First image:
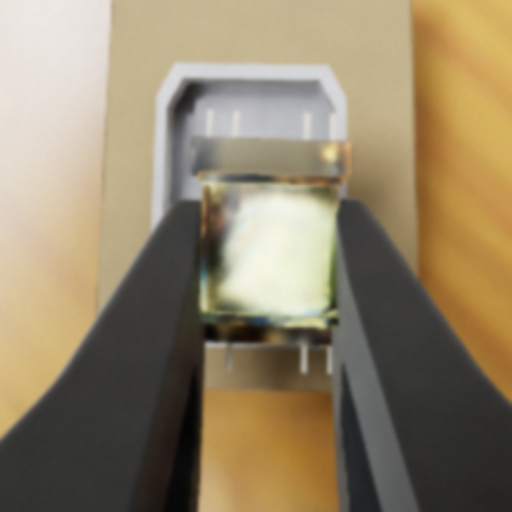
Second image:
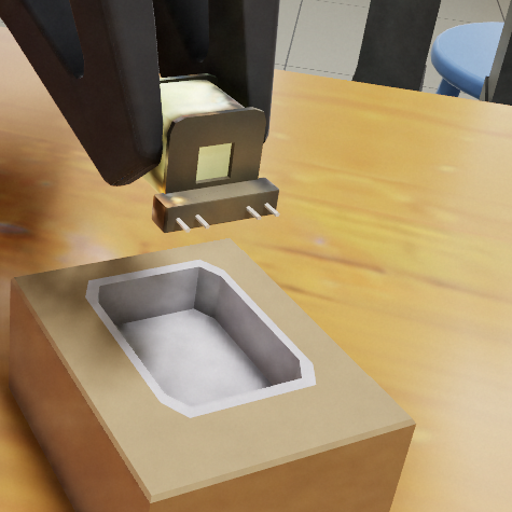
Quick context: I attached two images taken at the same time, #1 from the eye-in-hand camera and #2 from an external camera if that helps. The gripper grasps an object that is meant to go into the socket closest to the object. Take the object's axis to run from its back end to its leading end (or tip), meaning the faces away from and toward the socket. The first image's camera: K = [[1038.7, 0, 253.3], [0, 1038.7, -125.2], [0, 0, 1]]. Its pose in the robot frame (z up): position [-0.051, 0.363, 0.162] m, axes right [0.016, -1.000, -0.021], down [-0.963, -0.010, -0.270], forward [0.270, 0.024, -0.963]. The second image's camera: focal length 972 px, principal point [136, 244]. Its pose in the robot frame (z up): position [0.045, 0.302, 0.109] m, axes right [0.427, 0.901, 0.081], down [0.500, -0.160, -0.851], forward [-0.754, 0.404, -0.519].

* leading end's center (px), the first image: [269, 236]
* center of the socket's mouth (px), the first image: [249, 200]
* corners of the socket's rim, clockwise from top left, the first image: [167, 77], [335, 80], [336, 332], [158, 328]
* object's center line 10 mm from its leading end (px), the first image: [269, 244]
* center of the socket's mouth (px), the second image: [195, 329]
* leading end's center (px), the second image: [187, 190]
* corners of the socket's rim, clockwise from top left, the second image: [87, 288], [209, 264], [313, 375], [177, 410]
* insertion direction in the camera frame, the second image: [-0.08, 0.85, 0.52]
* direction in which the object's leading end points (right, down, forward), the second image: [-0.07, 0.86, 0.51]
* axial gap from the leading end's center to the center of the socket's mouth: 23 mm
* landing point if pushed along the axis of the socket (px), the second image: [170, 322]
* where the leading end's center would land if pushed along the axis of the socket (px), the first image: [270, 224]

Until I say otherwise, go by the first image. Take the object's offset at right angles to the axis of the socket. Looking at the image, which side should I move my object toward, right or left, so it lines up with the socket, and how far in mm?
Left, 3 mm

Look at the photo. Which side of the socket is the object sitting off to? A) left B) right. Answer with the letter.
B

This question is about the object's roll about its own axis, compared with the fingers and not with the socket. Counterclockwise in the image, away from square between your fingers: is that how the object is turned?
No

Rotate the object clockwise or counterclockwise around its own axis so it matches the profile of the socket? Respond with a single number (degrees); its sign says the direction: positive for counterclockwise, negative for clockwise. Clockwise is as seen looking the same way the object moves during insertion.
+1

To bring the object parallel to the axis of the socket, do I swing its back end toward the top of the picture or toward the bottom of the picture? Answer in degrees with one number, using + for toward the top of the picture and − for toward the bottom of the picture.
+1

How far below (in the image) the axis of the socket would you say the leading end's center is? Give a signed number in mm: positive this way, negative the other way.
+3

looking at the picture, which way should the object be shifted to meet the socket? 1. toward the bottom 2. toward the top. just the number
2

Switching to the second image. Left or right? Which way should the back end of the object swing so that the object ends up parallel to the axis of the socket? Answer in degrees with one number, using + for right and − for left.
+1
